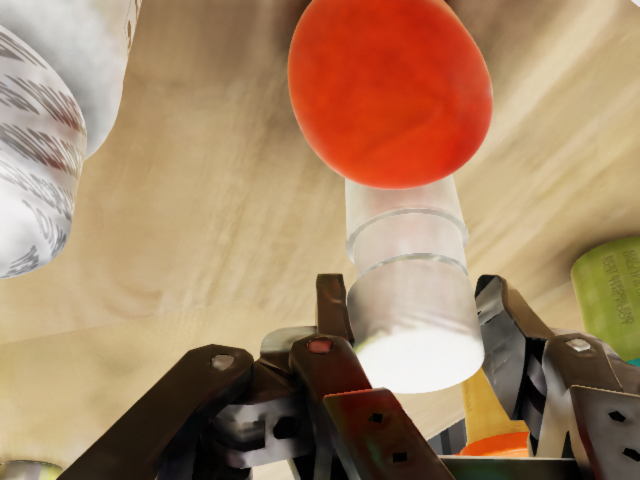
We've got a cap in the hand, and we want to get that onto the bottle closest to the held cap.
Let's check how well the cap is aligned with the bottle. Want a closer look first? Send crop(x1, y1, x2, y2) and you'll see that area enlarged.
crop(280, 200, 510, 430)
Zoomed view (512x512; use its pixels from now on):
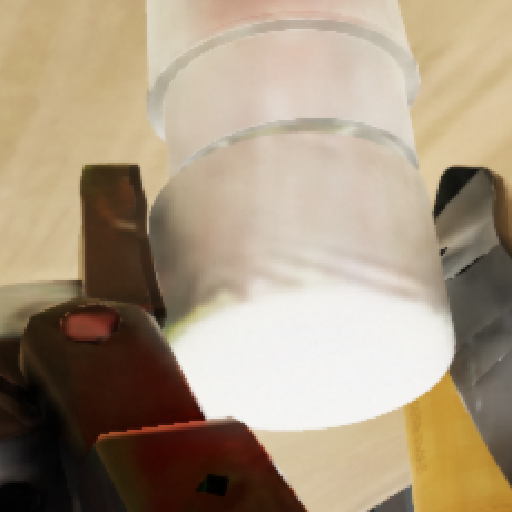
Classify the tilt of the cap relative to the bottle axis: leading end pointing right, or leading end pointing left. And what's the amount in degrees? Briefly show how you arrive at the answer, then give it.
Leading end at [287, 217]
20 mm back along its center line: [307, 370]
If it were straight, that would be at [306, 377]
The difference has a component of 2.1 px right
At about 9.26 px/mm, that's 2.1 / 9.26 = 0.2 mm
Its tail end leans asin(0.2 / 20) = 1° that way, so its leading end points left
=> 1° left
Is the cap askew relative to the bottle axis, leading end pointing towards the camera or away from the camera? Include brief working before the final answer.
Leading end at [287, 217]
20 mm back along its center line: [307, 370]
If it were straight, that would be at [306, 377]
The difference has a component of 6.4 px towards the camera
At about 3.51 px/mm, that's 6.4 / 3.51 = 1.8 mm
Its tail end leans asin(1.8 / 20) = 5° that way, so its leading end points away from the camera
=> Away
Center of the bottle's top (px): [293, 186]
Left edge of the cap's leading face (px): [147, 233]
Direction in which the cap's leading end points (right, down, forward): [-0.02, -0.77, 0.63]
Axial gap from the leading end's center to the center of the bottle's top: 3.7 mm
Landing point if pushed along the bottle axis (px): [284, 189]
